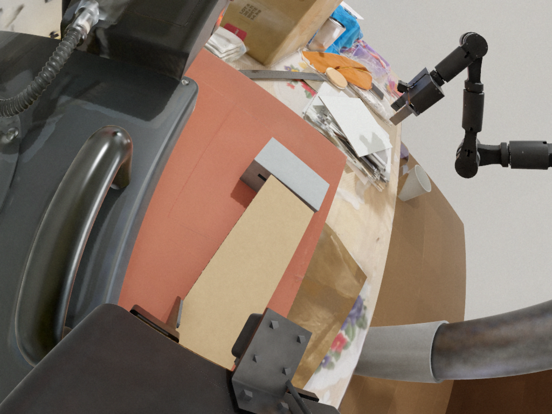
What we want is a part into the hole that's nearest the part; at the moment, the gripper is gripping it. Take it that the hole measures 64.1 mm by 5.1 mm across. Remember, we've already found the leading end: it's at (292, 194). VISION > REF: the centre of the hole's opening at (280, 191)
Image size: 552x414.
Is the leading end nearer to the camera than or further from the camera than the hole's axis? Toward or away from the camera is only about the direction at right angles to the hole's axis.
nearer

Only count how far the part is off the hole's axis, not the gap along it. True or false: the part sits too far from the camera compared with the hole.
False

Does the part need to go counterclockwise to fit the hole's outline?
Yes

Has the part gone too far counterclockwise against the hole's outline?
No

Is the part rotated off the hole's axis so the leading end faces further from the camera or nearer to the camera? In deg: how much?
1.1° nearer

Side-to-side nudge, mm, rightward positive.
-13.1 mm

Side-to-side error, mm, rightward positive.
13.1 mm

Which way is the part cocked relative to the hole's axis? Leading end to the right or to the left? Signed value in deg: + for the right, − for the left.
1.0

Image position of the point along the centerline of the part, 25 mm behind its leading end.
(282, 211)

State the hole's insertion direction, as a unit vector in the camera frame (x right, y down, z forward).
[0.42, -0.70, 0.58]

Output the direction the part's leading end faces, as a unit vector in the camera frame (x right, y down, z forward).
[0.44, -0.70, 0.56]

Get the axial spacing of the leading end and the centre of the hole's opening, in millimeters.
10.9

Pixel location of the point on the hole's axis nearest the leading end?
(276, 198)

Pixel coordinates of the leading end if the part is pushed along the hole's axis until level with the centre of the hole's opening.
(296, 187)
